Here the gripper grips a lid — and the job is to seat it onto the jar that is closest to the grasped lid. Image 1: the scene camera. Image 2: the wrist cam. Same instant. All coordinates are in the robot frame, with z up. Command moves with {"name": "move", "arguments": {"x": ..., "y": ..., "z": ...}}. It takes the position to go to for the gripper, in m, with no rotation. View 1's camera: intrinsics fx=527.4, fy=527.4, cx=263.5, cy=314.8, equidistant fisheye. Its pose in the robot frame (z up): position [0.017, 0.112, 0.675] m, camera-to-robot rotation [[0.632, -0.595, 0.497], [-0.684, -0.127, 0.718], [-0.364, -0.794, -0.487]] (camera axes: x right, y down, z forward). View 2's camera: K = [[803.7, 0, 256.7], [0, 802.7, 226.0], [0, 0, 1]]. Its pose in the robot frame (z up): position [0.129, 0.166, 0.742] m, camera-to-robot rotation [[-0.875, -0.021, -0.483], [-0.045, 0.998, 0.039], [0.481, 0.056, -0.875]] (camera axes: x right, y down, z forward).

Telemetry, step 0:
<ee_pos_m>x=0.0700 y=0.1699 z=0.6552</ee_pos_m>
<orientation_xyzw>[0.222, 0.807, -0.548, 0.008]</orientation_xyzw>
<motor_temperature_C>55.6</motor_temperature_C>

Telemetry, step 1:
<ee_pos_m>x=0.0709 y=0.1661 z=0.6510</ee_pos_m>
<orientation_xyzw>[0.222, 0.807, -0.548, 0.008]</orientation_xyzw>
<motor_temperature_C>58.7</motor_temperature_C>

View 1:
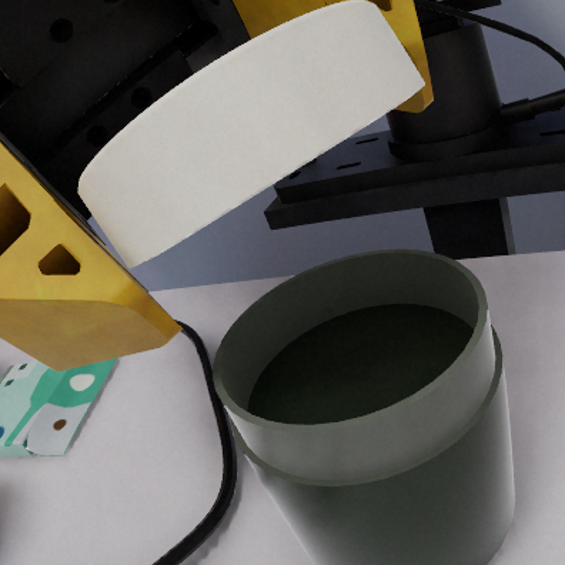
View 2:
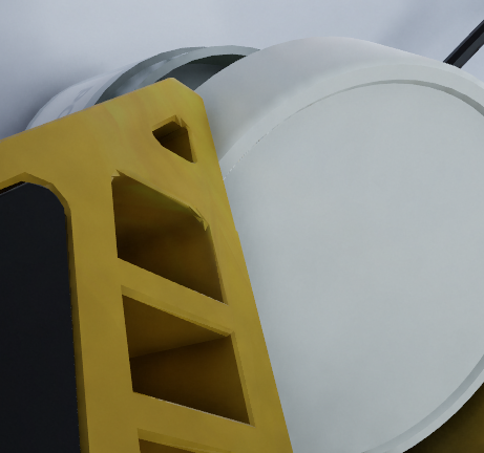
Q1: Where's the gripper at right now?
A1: x=0.0709 y=0.1661 z=0.6510
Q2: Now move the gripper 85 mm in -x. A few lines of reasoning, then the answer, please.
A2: Now at x=0.0709 y=0.1661 z=0.6510
Move by x=-0.0850 y=0.0000 z=0.0000
x: 0.0709 - 0.0850 = -0.0141
y: 0.1661 + 0.0000 = 0.1661
z: 0.6510 + 0.0000 = 0.6510
Answer: {"name": "move", "arguments": {"x": -0.0141, "y": 0.1661, "z": 0.6510}}
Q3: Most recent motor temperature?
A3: 58.7 C
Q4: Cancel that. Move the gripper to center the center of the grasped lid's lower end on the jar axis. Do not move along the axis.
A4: {"name": "move", "arguments": {"x": 0.0676, "y": 0.1601, "z": 0.6510}}
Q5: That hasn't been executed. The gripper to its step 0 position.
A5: {"name": "move", "arguments": {"x": 0.0700, "y": 0.1699, "z": 0.6552}}
